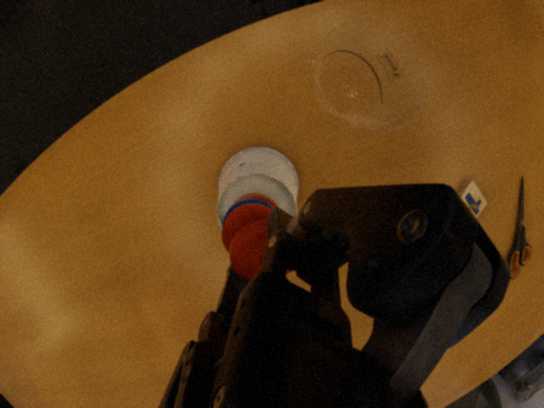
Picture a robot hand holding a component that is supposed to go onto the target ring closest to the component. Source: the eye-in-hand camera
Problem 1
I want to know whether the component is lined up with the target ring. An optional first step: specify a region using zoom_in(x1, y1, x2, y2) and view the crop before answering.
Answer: zoom_in(210, 170, 340, 300)
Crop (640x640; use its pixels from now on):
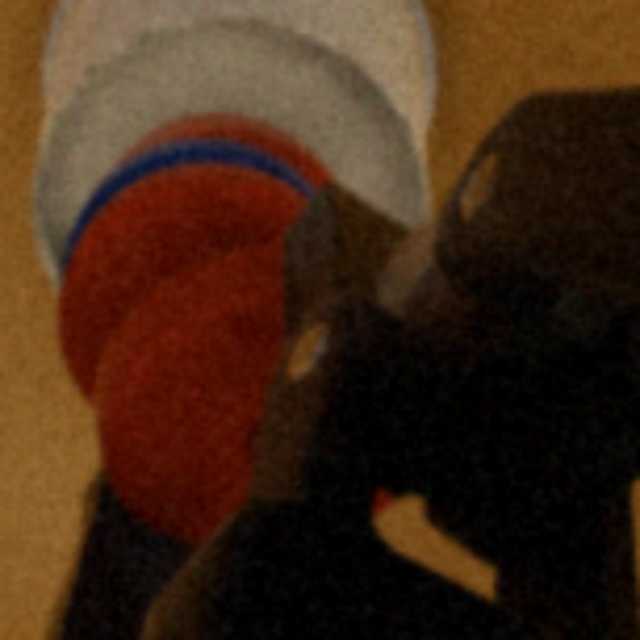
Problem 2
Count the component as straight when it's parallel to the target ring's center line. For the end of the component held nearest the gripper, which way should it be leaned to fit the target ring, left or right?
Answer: left
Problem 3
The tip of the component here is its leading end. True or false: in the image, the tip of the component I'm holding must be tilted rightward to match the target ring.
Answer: True
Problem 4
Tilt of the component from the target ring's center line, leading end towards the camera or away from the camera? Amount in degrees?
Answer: 14° towards
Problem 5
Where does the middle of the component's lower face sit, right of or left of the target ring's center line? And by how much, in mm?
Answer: 6 mm right
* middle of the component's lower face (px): [262, 381]
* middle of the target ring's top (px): [209, 329]
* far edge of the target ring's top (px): [204, 466]
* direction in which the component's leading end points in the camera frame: [-0.23, -0.48, 0.85]
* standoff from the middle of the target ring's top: 15 mm
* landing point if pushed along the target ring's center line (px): [262, 330]
